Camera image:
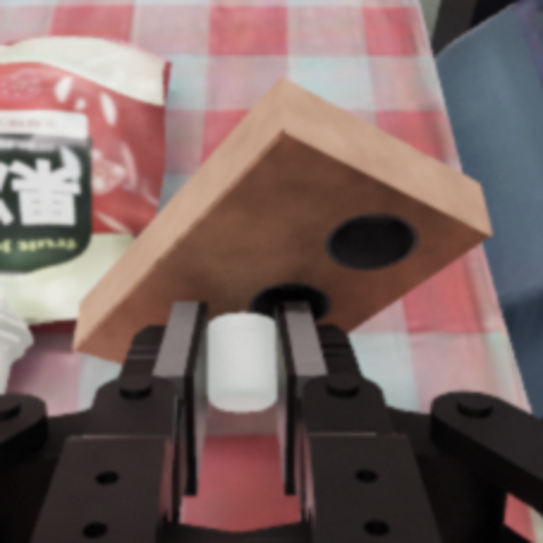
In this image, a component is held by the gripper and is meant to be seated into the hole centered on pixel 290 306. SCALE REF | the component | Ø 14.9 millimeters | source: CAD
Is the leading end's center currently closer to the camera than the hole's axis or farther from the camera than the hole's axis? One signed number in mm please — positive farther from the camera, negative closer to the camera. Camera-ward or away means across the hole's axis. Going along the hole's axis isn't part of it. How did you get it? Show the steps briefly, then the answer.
Leading end at [242, 327], hole at [290, 306]
Gap along the axis ≈ 6.5 mm
Pushed straight in, it lands at [243, 301]
Its miss has a component of 6.3 px closer to the camera
Scale that way ≈ 2.61 px/mm
Offset = 6.3 / 2.61 = 2.4 mm
Answer: -2.4

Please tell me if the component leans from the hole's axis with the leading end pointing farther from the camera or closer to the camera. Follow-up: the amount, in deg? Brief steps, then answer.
Leading end at [242, 327]
10 mm back along its center line: [242, 373]
If it were straight, that would be at [242, 370]
The difference has a component of 3.5 px farther from the camera
At about 2.44 px/mm, that's 3.5 / 2.44 = 1.4 mm
Its rear end leans asin(1.4 / 10) = 8° that way, so its leading end points closer to the camera
Answer: 8° closer

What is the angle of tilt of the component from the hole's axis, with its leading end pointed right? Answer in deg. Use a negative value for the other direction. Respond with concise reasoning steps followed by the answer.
Leading end at [242, 327]
10 mm back along its center line: [242, 373]
If it were straight, that would be at [242, 370]
The difference has a component of 0.4 px left
At about 5.03 px/mm, that's 0.4 / 5.03 = 0.1 mm
Its rear end leans asin(0.1 / 10) = 1° that way, so its leading end points right
Answer: 1
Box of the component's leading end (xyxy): [206, 312, 279, 341]
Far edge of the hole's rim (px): [289, 326]
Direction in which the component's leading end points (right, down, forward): [0.00, -0.87, 0.49]
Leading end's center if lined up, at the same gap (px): [291, 332]
